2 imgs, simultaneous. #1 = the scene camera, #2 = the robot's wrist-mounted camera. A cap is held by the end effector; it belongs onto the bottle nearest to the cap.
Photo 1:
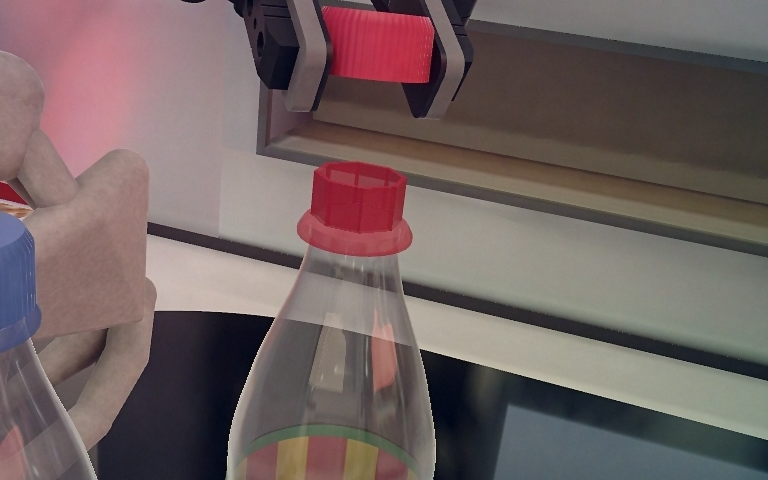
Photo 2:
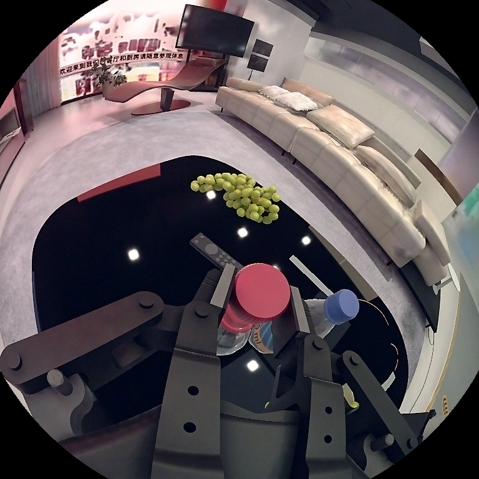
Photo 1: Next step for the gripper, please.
Swing the cap's back end 6 degrees to the near side, pivoting on its leading end. Shift the cap 2 mm to the near side. Then push it straight on.
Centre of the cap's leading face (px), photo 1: (370, 75)
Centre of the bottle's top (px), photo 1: (360, 174)
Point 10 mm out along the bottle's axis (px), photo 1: (364, 138)
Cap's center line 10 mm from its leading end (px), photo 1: (374, 36)
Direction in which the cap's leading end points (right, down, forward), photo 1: [-0.10, 0.96, 0.25]
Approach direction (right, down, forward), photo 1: [-0.11, 0.93, 0.36]
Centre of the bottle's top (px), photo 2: (243, 307)
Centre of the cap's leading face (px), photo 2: (255, 297)
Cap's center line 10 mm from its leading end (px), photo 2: (260, 292)
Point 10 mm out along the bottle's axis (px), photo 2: (247, 303)
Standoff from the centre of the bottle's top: 26 mm
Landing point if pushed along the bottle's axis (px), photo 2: (242, 309)
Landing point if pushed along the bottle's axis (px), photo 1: (360, 172)

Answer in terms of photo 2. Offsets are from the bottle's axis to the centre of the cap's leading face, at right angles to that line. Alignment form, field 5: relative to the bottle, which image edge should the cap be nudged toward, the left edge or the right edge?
Right edge

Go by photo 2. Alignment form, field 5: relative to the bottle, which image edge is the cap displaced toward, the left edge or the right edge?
Left edge
